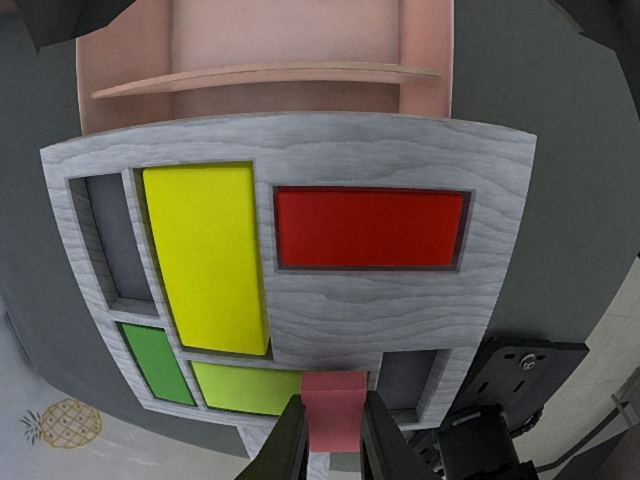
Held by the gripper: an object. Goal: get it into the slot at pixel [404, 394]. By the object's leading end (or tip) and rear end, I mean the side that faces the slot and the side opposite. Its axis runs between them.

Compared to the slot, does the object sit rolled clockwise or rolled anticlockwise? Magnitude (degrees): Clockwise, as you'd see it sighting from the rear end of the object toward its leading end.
Anticlockwise, 2.8°
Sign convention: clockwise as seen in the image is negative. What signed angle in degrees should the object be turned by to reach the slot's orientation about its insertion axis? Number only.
-2.8
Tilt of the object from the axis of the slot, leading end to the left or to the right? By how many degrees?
Left, 0.9°
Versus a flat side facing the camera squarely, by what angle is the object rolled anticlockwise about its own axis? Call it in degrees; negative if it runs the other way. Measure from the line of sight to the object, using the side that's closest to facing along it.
0.4
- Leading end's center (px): (334, 408)
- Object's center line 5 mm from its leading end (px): (334, 420)
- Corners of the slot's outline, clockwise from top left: (382, 352), (451, 349), (419, 424), (366, 427)
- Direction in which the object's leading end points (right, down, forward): [0.02, -0.44, 0.90]
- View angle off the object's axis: 57.2°
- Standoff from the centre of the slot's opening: 3 mm
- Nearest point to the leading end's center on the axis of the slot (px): (406, 402)
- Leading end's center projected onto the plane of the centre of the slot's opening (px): (334, 401)
